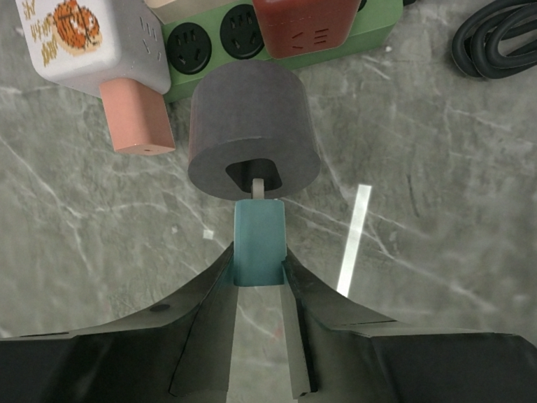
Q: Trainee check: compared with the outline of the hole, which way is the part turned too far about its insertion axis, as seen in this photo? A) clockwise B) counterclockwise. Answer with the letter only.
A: A
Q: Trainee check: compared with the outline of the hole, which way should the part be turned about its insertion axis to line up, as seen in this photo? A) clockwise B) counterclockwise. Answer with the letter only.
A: B
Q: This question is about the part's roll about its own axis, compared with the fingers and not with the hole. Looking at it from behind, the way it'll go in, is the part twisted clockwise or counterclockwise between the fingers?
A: clockwise
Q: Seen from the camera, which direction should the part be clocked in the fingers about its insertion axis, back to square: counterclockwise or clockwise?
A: counterclockwise
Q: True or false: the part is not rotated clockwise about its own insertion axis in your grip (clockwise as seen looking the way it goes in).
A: False
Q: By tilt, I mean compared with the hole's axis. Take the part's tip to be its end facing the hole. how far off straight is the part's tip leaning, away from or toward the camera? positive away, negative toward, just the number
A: -8°
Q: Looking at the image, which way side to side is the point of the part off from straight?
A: Right
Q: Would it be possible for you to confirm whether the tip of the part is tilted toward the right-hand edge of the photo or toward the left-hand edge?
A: It is tilted toward the right-hand edge.
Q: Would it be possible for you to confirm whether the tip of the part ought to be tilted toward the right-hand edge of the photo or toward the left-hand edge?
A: It ought to be tilted toward the left-hand edge.
